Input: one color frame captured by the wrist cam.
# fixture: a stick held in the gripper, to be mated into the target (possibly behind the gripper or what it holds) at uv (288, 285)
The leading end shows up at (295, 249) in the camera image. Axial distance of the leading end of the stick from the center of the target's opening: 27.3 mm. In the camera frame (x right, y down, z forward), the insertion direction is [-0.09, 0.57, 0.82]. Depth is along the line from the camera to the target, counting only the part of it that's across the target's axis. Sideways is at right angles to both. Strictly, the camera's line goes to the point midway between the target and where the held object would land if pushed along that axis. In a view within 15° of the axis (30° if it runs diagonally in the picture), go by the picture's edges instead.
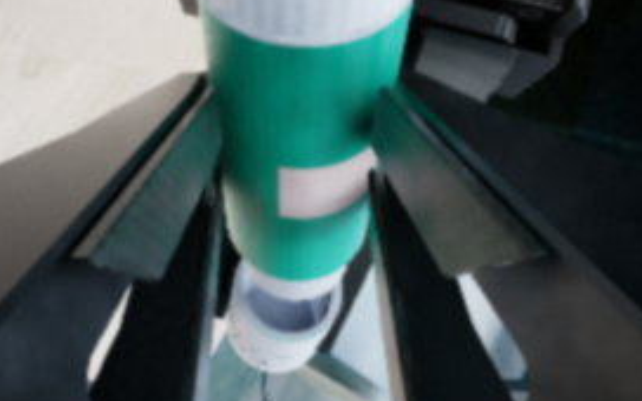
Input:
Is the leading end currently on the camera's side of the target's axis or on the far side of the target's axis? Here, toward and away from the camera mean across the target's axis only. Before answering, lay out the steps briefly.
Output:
Leading end at (295, 249), target at (288, 285)
Gap along the axis ≈ 27.3 mm
Pushed straight in, it lands at (278, 297)
Its miss has a component of 15.6 px towards the camera
Scale that way ≈ 4.29 px/mm
Offset = 15.6 / 4.29 = 3.6 mm
Answer: camera's side
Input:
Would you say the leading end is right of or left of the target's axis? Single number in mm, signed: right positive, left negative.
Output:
-1.3
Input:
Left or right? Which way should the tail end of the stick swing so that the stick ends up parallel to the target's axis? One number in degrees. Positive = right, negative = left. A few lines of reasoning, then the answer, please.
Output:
Leading end at (295, 249)
50 mm back along its center line: (301, 68)
If it were straight, that would be at (352, 92)
The difference has a component of 56.8 px left
At about 7.93 px/mm, that's 56.8 / 7.93 = 7.2 mm
Its tail end leans asin(7.2 / 50) = 8° that way, so its leading end points right
Answer: 8
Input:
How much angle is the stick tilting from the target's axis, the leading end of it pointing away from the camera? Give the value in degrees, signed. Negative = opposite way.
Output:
-2
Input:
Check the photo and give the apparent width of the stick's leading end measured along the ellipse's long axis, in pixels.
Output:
105 px
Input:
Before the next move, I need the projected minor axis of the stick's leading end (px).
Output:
95 px
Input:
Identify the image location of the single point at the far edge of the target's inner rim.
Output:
(304, 244)
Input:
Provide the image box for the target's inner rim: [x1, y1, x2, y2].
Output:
[241, 241, 335, 333]
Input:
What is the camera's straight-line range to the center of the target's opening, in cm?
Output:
15.1 cm
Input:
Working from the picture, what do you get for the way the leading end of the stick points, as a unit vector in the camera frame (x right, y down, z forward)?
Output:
[0.03, 0.63, 0.78]
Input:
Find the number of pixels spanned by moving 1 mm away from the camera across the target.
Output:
4.2
